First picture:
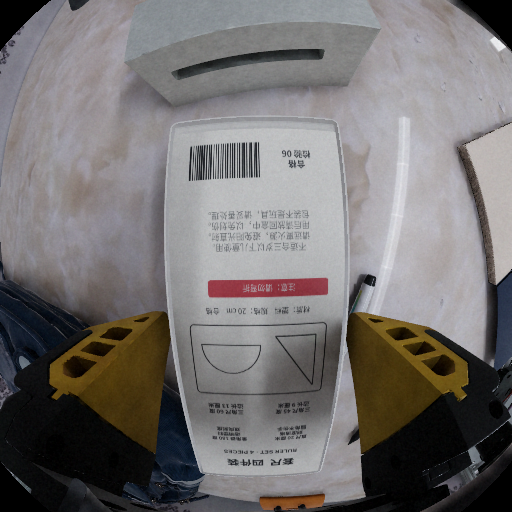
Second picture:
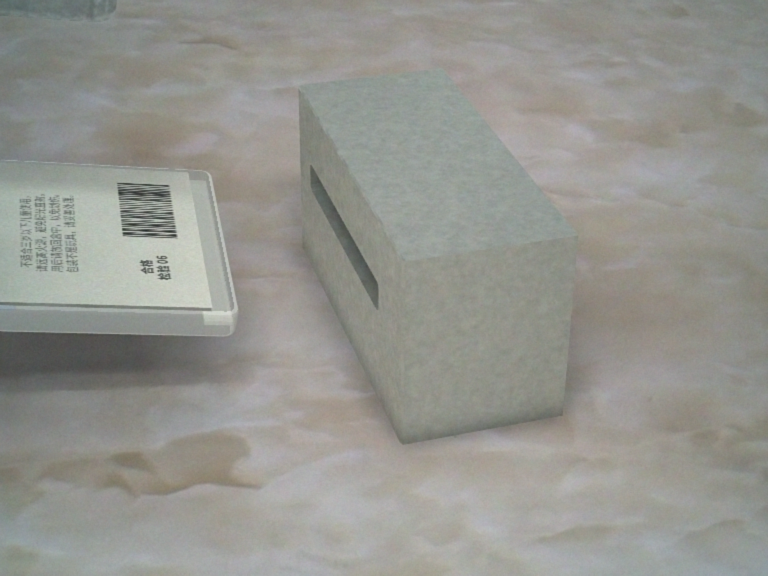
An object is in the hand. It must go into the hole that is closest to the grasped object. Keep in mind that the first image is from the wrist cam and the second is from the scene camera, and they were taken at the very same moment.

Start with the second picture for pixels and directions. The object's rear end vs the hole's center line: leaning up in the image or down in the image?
up
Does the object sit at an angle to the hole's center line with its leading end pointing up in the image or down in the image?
down
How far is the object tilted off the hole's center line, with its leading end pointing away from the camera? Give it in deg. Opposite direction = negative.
1
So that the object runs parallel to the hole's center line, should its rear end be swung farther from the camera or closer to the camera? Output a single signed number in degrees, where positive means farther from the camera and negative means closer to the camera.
1
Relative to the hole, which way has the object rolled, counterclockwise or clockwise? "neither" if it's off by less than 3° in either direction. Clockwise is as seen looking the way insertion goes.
clockwise
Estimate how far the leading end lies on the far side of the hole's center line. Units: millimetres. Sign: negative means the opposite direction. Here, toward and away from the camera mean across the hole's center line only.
0.0
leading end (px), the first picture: (254, 118)
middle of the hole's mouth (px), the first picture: (246, 59)
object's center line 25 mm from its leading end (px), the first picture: (255, 166)
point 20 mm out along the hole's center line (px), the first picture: (251, 88)
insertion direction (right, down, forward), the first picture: [-0.11, -0.98, -0.19]
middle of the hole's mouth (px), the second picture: (342, 233)
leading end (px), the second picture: (224, 248)
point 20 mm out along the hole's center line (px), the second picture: (280, 242)
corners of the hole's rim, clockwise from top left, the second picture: (310, 162), (378, 284), (378, 313), (310, 188)
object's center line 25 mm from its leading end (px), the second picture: (143, 245)
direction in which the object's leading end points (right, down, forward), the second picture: [0.96, 0.03, 0.26]
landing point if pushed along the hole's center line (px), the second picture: (341, 231)
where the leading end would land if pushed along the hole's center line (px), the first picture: (246, 59)
